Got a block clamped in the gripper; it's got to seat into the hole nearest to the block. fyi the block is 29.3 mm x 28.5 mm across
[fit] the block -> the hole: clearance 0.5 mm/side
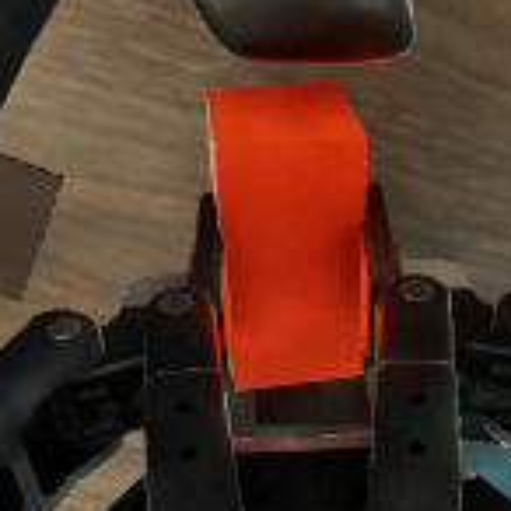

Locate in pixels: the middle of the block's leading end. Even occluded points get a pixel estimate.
(289, 343)

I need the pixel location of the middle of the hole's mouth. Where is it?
(314, 380)

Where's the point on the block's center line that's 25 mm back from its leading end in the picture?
(286, 255)

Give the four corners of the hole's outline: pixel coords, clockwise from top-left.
(253, 340), (369, 340), (382, 424), (253, 425)

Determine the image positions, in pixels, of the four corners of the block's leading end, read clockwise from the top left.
(224, 312), (337, 300), (362, 377), (235, 392)

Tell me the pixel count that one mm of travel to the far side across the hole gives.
2.8

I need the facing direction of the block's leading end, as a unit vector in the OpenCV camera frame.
[0.02, 0.84, 0.55]

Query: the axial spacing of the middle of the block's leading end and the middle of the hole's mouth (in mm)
10.7

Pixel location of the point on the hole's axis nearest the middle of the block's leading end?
(316, 347)

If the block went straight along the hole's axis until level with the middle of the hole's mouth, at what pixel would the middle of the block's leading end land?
(288, 377)

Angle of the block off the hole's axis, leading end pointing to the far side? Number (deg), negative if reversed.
0

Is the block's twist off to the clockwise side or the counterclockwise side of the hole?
counterclockwise

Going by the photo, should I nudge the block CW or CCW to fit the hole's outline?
Nudge it 7° CW.

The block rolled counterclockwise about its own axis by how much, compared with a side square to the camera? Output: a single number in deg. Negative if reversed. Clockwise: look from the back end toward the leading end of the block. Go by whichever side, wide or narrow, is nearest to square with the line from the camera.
+7

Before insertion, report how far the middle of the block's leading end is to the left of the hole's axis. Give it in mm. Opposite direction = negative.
+6.4

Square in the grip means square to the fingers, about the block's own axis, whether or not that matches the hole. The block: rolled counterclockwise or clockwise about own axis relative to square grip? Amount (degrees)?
7° counterclockwise
